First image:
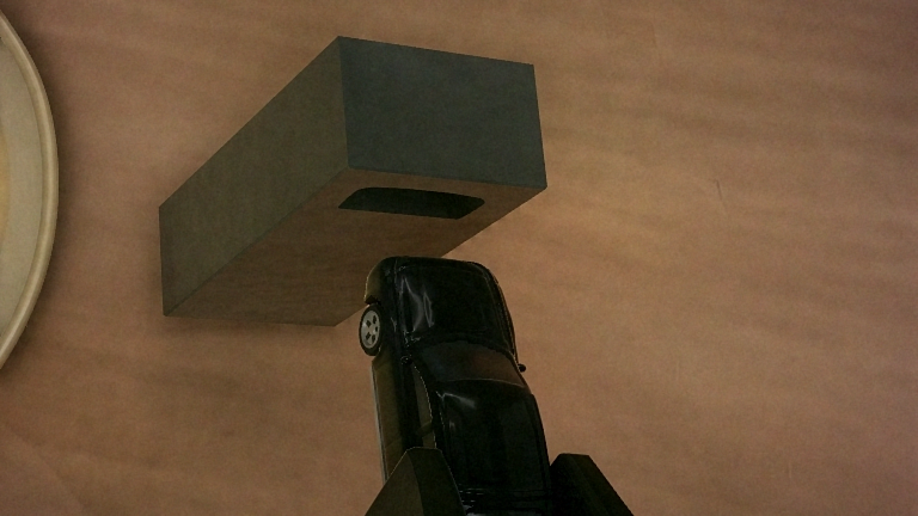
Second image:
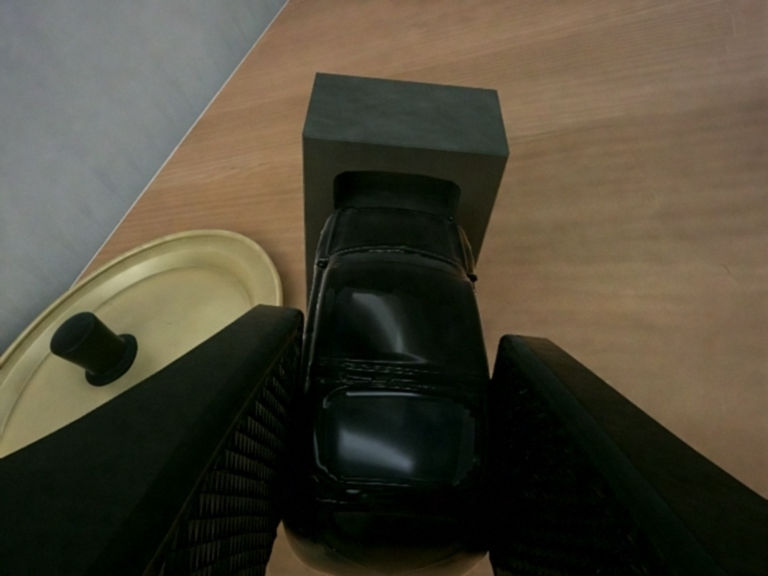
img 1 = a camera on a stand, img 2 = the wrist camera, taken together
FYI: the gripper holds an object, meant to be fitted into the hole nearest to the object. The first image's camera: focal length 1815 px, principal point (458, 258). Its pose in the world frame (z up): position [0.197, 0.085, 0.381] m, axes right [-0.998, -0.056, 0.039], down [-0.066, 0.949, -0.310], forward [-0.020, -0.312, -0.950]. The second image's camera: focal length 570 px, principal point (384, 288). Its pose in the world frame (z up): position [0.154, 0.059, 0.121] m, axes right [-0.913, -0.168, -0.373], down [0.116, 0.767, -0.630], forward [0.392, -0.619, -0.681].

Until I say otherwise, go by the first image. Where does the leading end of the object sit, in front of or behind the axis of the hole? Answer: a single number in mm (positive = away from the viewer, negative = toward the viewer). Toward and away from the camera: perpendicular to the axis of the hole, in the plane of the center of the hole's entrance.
-5

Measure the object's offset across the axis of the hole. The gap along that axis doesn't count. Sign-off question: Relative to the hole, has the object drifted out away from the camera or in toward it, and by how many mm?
In toward the camera, 5 mm

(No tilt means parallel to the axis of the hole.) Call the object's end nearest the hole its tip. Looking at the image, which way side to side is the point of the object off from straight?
Left

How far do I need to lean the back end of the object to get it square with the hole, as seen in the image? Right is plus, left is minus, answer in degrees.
-3°

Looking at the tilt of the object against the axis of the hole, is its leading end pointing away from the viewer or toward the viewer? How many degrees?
5° away

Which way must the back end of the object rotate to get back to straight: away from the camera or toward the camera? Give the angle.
Away from the camera, 5°

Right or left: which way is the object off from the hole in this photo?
It's off to the right.

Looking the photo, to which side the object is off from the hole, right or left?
Right
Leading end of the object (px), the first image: (429, 260)
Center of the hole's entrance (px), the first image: (414, 202)
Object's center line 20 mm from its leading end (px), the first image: (443, 357)
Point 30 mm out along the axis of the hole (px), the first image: (427, 349)
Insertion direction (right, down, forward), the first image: [-0.09, -0.95, 0.31]
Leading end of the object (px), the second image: (394, 219)
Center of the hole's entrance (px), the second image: (396, 197)
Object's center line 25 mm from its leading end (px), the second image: (392, 306)
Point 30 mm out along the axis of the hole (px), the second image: (393, 297)
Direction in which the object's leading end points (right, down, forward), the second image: [0.03, -0.68, 0.74]
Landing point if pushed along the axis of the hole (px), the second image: (395, 178)
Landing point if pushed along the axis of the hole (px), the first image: (423, 193)
